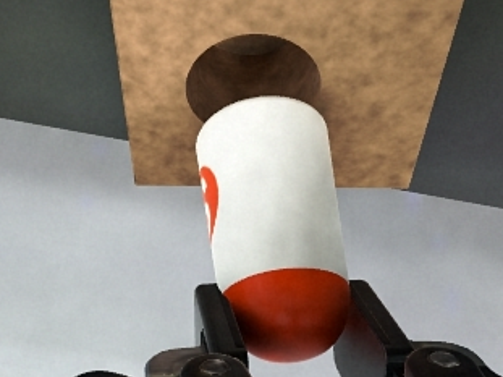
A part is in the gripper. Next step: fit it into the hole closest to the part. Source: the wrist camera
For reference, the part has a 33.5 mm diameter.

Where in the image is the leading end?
(259, 133)

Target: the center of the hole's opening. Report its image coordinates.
(252, 89)

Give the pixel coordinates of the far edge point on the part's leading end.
(259, 168)

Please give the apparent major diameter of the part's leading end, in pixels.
127 px

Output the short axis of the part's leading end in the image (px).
75 px

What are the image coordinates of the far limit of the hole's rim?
(253, 138)

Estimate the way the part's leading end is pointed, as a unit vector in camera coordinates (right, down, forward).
[-0.04, -0.85, 0.52]

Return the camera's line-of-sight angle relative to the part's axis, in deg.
53 deg

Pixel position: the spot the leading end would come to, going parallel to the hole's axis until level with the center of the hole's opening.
(259, 115)

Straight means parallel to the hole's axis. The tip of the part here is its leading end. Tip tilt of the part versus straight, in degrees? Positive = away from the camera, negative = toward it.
-9°

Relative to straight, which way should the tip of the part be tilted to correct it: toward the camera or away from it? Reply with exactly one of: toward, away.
away

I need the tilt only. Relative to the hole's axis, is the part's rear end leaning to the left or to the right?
right

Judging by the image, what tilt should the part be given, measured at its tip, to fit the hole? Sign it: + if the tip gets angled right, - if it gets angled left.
6°

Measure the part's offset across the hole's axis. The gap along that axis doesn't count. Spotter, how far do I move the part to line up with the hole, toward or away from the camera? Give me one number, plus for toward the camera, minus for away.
+9.0 mm
